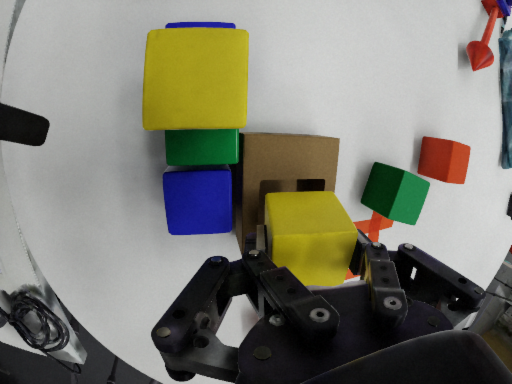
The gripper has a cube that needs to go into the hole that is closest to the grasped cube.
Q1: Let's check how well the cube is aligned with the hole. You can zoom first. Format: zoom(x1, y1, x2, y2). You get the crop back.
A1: zoom(210, 140, 370, 300)
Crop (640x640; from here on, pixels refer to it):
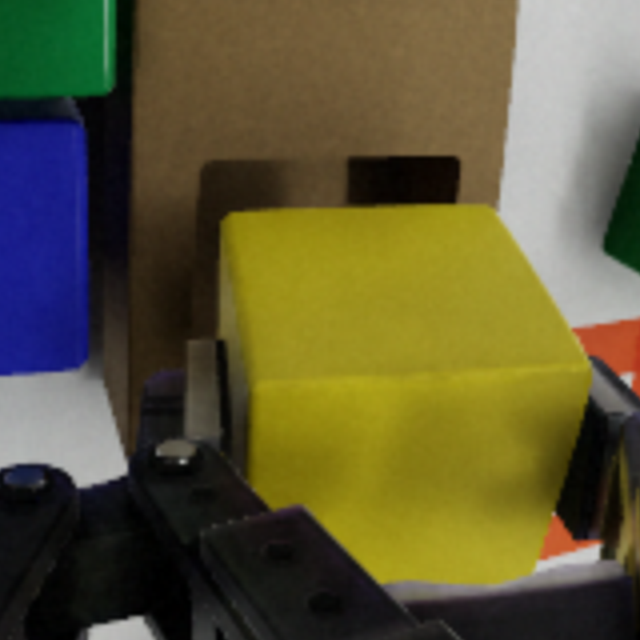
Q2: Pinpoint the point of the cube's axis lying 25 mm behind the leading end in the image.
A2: [373, 403]
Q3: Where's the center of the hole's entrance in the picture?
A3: [326, 288]
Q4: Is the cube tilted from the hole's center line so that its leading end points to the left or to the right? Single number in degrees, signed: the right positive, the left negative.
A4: 11
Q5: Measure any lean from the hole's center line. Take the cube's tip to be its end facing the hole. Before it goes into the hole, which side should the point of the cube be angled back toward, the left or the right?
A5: It should be angled back toward the left.
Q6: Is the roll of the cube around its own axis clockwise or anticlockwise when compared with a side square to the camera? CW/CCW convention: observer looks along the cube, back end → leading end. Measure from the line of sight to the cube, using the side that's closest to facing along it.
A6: clockwise
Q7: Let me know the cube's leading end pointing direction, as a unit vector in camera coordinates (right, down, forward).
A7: [-0.01, -0.47, 0.88]
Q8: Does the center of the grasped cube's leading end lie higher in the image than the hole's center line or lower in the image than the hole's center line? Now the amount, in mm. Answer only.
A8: 0.7 mm lower
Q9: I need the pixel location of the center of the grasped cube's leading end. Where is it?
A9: [350, 319]
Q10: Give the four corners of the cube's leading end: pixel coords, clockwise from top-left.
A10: [218, 205], [495, 200], [458, 412], [217, 422]
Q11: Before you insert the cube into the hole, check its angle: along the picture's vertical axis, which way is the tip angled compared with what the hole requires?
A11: Up
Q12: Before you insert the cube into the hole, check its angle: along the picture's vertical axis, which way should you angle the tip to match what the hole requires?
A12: Down
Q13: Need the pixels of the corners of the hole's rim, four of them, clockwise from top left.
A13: [197, 158], [462, 155], [432, 396], [187, 418]
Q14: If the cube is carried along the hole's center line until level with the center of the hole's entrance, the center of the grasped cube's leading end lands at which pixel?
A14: [325, 291]
